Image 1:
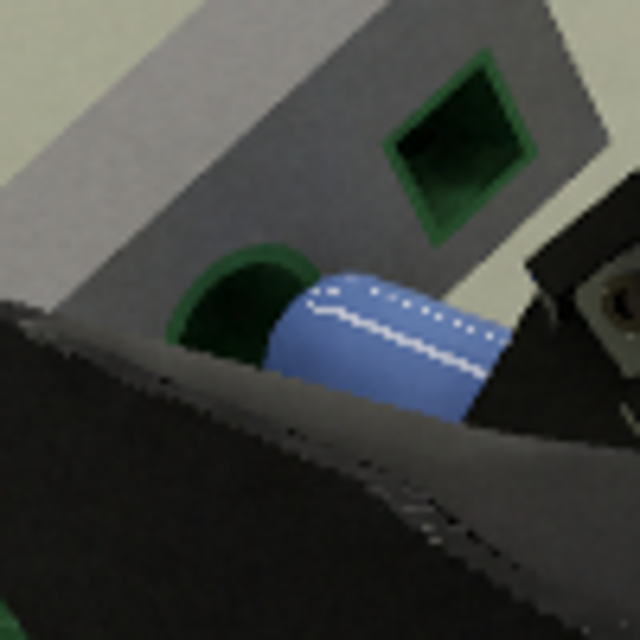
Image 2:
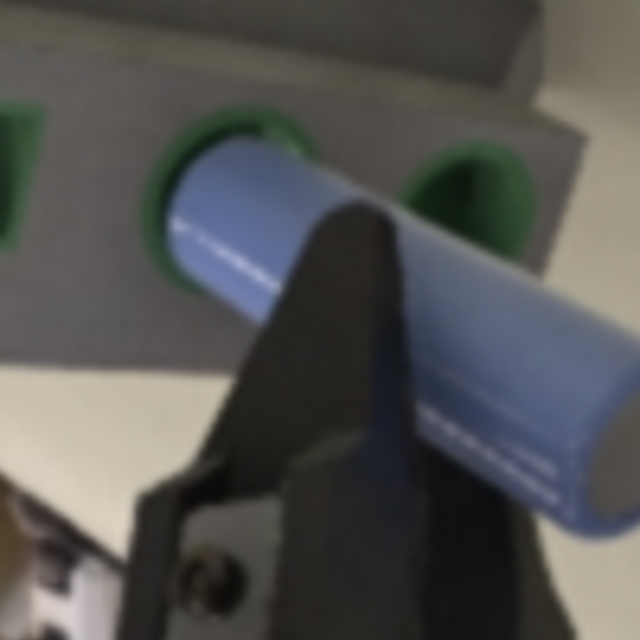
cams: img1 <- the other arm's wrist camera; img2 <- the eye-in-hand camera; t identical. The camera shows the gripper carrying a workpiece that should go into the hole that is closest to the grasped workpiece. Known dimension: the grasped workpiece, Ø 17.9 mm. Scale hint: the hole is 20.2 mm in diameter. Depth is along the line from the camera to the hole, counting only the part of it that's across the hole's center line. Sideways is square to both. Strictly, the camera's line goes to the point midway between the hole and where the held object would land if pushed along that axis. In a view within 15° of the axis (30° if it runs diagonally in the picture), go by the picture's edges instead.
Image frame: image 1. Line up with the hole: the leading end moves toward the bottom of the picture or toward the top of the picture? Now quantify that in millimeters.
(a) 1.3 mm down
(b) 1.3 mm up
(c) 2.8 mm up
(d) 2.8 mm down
d

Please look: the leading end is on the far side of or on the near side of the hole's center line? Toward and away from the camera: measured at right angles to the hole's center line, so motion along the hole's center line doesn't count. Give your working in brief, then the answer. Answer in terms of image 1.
Image 1: leading end at (325, 343), hole at (246, 346)
Image 2: leading end at (231, 209), hole at (235, 202)
Let g be the gap along the axis, d the offset away from image 1's camera, and s the offset downward in image 1
s ≈ -2.8 mm
In image 1 it looks 7.3 mm out along the axis: 0.75 g + 0.67 d = 7.3
In image 2 it looks 0.2 mm out along the axis: 0.56 g - 0.73 d + 0.39 s = 0.2
Solving: g = 6.7 mm, d = 3.4 mm
Answer: far side

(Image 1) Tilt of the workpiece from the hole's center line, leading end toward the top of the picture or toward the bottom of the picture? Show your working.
Leading end at (325, 343)
10 mm back along its center line: (396, 373)
If it were straight, that would be at (401, 365)
The difference has a component of 9.4 px toward the bottom of the picture
At about 9.12 px/mm, that's 9.4 / 9.12 = 1.0 mm
Its back end leans asin(1.0 / 10) = 6° that way, so its leading end points toward the top of the picture
Answer: up
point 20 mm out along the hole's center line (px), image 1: (394, 390)
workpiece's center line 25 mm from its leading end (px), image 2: (359, 286)
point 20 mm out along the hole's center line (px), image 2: (314, 266)
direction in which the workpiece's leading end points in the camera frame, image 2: [-0.60, -0.34, 0.72]
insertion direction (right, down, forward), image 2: [-0.52, -0.38, 0.77]
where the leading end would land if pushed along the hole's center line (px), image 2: (206, 189)
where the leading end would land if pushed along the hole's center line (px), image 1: (276, 330)
